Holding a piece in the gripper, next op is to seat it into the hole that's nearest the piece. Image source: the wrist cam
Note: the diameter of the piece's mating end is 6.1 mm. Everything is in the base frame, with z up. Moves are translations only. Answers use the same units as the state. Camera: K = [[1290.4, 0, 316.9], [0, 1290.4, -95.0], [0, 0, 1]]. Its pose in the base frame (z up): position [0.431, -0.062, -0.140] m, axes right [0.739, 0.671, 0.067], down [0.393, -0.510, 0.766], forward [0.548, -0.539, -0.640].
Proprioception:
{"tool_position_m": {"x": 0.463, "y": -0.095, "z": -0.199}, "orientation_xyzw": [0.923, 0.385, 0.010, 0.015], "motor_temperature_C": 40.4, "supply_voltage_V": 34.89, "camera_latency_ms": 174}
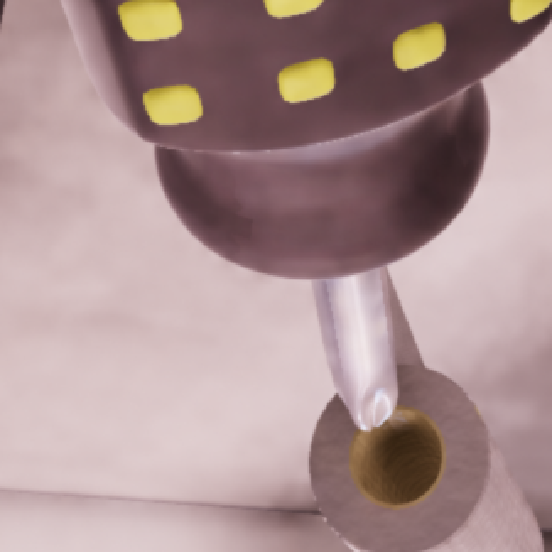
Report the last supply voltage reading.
34.89 V
